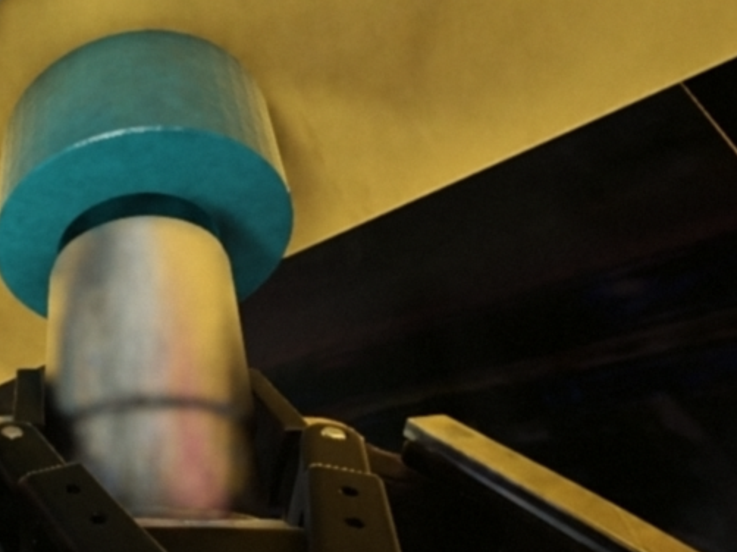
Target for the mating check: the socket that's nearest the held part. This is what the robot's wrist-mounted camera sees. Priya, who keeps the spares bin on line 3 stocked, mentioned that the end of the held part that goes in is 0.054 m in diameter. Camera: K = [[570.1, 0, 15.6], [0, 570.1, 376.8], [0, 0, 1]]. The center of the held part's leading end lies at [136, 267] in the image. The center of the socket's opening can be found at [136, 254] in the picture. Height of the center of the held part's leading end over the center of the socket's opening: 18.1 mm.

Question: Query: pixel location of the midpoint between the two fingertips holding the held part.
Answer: [131, 395]

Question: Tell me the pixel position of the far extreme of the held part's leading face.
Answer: [139, 310]

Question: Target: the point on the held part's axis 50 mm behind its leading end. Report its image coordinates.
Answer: [144, 417]

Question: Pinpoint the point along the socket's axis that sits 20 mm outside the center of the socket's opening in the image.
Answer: [139, 300]

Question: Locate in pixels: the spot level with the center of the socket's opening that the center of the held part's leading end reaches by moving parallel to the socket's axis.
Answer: [133, 225]

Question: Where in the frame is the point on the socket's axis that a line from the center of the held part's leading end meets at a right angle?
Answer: [139, 296]

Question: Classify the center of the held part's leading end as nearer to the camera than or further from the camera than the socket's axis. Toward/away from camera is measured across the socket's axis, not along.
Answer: Nearer

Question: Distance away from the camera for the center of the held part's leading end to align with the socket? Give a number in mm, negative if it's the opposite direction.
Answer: 14.0

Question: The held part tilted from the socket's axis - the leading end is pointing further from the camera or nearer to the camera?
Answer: Nearer

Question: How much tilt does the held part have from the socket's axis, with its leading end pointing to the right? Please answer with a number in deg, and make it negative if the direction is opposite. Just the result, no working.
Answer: 1
